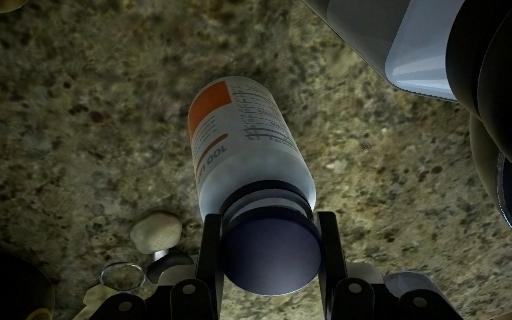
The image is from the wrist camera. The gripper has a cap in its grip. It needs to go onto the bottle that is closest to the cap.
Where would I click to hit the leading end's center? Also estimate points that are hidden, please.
[270, 247]
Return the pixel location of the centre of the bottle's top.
[269, 238]
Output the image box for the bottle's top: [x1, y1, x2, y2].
[227, 204, 311, 270]
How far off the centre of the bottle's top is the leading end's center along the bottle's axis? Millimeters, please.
4.5 mm
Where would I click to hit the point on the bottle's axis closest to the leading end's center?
[272, 246]
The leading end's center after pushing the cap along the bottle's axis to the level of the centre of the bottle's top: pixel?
[268, 239]
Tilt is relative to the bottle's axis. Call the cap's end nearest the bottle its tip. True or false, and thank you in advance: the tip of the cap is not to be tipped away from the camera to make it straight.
True
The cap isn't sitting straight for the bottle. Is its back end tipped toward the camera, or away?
Toward
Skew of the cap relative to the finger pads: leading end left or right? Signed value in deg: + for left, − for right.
0
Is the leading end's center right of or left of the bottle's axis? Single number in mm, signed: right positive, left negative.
-0.6
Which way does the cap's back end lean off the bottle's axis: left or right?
left
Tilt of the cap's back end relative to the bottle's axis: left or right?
left
